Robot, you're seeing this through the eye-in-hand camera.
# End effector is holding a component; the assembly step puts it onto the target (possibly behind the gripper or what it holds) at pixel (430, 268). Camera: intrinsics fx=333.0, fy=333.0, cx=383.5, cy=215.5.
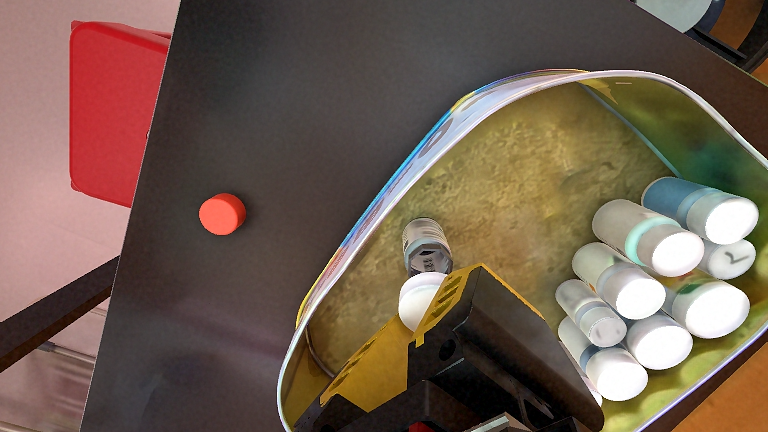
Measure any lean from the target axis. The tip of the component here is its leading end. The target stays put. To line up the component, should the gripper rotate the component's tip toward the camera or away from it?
Rotate the tip 8° away from the camera.
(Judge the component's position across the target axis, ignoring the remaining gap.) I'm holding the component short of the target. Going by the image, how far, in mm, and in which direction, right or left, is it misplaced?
2.2 mm, left
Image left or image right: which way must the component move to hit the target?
Image right
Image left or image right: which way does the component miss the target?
Image left
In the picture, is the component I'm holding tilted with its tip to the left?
No
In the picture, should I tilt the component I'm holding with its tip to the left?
Yes
